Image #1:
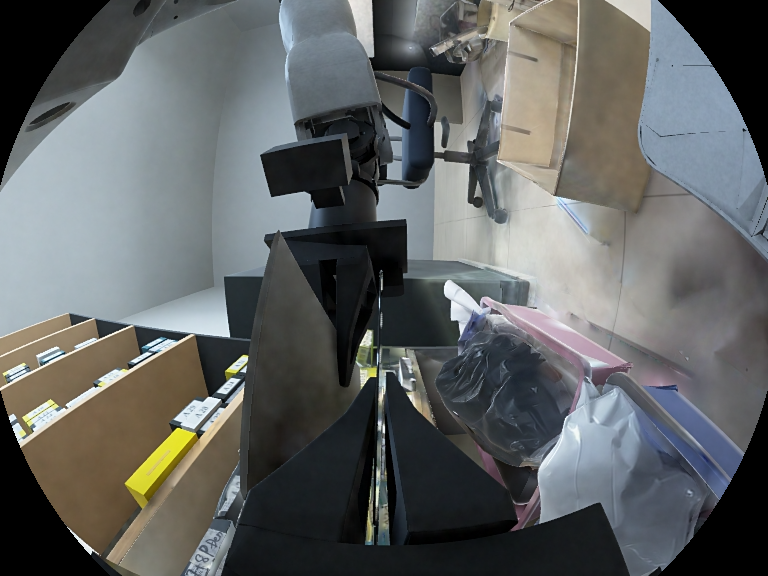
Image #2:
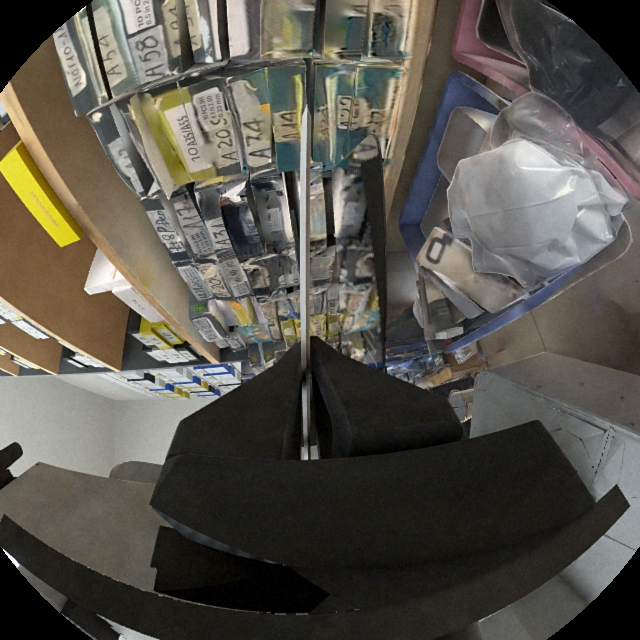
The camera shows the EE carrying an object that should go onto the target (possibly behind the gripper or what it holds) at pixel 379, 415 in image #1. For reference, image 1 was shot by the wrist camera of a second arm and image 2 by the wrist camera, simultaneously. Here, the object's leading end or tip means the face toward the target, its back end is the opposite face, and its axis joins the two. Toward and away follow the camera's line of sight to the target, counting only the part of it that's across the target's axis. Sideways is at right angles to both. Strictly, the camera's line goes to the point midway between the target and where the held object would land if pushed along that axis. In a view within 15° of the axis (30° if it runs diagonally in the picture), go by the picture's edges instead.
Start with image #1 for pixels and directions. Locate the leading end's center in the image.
(336, 397)
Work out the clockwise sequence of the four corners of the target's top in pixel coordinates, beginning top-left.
(380, 258), (380, 379), (378, 469), (373, 537)
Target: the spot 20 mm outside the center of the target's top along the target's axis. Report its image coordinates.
(345, 413)
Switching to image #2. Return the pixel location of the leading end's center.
(307, 360)
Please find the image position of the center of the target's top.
(355, 342)
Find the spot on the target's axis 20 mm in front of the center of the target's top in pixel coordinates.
(317, 347)
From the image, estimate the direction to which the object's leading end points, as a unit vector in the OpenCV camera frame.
[1.00, -0.01, 0.07]
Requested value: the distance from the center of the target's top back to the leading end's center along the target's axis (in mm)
25.7 mm
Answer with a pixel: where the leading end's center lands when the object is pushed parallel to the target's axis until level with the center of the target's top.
(360, 353)
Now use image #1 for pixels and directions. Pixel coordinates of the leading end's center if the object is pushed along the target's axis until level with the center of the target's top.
(379, 399)
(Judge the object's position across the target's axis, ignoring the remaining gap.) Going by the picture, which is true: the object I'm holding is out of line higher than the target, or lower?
higher
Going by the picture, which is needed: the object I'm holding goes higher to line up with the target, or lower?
lower
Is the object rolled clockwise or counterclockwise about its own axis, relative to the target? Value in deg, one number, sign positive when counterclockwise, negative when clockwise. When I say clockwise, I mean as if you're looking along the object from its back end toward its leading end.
-0.4
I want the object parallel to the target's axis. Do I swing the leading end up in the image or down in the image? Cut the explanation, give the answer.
Down
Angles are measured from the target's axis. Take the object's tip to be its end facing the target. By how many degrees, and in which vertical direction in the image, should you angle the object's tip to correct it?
3.8° down
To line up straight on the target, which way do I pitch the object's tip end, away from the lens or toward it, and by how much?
Away from the lens, 4.9°
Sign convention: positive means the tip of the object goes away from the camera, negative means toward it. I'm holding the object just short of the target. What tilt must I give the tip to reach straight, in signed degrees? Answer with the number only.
4.9
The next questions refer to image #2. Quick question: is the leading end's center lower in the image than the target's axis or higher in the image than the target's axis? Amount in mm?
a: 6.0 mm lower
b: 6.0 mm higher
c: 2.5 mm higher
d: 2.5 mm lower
a
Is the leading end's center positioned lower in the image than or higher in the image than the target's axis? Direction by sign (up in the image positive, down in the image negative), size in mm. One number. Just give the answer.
-6.0
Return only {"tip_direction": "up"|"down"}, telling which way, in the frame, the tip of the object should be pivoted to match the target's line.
{"tip_direction": "up"}
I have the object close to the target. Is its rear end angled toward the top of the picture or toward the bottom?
Top
